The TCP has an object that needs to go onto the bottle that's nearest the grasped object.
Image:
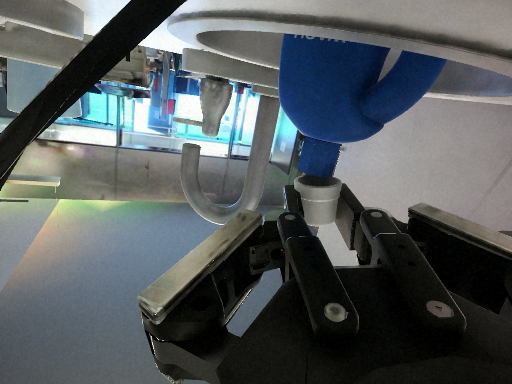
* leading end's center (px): (317, 180)
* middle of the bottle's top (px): (314, 171)
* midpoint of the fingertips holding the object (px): (313, 198)
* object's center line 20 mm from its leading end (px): (316, 214)
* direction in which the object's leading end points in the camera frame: [-0.02, -0.95, -0.32]
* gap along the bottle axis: 3.7 mm
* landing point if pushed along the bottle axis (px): (319, 173)
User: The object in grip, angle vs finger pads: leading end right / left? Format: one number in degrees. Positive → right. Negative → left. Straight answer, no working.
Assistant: 1
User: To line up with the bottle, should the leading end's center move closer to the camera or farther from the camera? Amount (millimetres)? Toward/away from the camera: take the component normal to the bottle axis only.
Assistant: Can't tell exactly from this view: probably between 5.0 mm closer and 6.0 mm farther. I'd look again from closer, or from another side.
